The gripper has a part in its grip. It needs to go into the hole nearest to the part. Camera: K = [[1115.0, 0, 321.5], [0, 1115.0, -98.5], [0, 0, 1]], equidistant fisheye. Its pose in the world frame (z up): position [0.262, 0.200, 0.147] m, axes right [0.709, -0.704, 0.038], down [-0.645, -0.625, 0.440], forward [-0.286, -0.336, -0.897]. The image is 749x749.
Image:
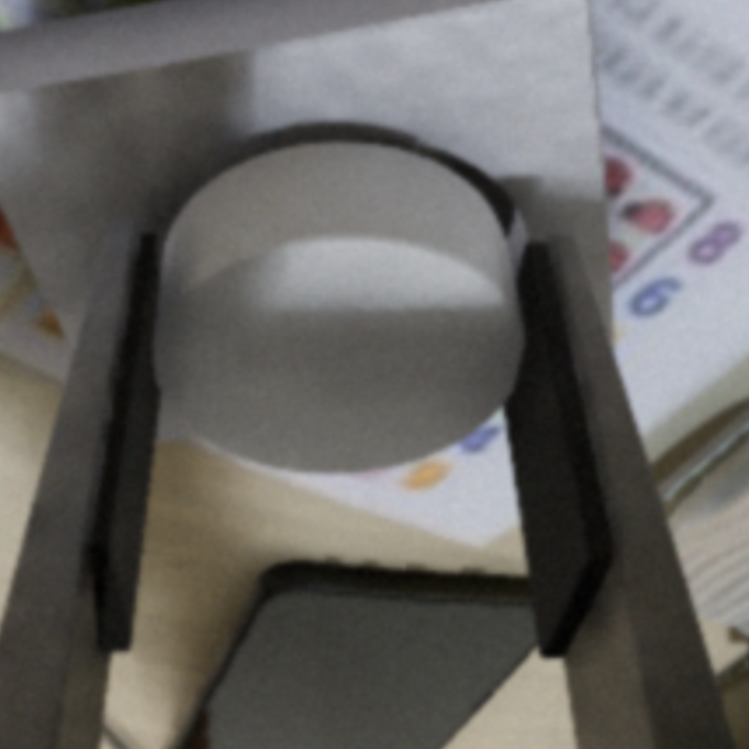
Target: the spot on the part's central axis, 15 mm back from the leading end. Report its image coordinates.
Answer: [339, 348]

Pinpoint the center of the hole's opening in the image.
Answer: [357, 271]

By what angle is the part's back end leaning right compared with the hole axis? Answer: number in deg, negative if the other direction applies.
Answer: -1

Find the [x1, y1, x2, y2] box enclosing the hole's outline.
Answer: [185, 138, 526, 379]

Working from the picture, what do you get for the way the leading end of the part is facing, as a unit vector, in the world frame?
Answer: [0.01, -0.01, -1.00]

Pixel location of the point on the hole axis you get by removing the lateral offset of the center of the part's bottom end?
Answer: [360, 295]

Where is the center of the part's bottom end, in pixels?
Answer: [335, 275]

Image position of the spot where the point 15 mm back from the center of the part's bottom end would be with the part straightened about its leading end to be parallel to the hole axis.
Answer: [340, 348]

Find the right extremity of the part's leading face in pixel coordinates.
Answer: [506, 260]

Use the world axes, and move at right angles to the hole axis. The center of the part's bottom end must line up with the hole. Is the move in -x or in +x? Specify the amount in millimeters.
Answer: -x, 0.7 mm

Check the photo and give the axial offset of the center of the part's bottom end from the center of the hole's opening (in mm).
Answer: 5.4 mm

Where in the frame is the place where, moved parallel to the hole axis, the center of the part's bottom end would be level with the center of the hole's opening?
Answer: [333, 251]

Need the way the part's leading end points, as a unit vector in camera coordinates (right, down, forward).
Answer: [-0.02, -0.44, 0.90]

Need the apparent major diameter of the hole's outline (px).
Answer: 343 px

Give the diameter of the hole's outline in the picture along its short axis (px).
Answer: 238 px

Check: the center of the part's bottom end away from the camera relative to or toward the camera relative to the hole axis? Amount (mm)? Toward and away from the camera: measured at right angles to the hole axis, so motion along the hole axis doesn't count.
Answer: Toward, 5.1 mm

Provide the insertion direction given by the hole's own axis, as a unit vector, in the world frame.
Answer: [0.00, 0.00, -1.00]

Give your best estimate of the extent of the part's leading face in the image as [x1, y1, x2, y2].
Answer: [163, 142, 505, 382]

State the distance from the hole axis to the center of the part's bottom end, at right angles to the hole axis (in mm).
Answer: 6.2 mm
